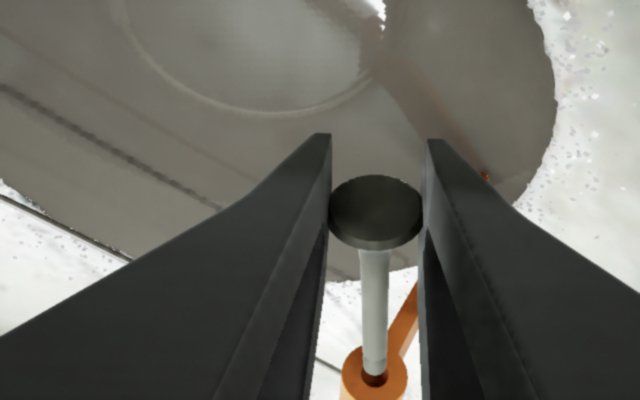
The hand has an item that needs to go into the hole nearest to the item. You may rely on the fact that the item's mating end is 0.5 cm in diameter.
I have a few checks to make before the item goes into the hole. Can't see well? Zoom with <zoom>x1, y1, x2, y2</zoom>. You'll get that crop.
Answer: <zoom>280, 240, 440, 400</zoom>
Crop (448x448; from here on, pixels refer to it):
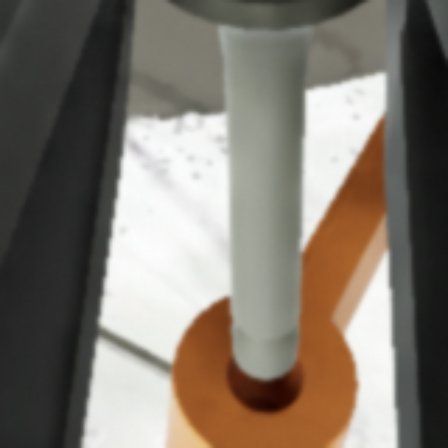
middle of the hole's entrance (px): (265, 375)
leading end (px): (265, 350)
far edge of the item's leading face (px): (271, 321)
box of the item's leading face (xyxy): [233, 321, 298, 380]
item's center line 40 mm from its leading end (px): (265, 16)
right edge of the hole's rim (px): (303, 384)
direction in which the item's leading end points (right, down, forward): [0.06, 0.67, 0.74]
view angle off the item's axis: 29°
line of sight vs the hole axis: 22°
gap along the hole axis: 0.60 cm
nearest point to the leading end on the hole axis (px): (271, 344)
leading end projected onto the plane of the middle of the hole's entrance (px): (259, 381)
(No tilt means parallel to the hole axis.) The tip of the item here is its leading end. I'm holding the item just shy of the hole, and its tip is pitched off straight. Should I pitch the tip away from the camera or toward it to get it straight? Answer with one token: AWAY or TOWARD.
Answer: AWAY
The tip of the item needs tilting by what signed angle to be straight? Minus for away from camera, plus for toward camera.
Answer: -5°
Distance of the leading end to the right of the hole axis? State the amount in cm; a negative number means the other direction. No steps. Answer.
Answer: -0.03
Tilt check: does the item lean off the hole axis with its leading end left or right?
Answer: right
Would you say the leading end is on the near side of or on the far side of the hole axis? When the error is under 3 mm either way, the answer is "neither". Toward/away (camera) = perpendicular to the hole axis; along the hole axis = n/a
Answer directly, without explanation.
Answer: neither
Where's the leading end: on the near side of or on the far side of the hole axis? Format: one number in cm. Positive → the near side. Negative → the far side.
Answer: 0.05
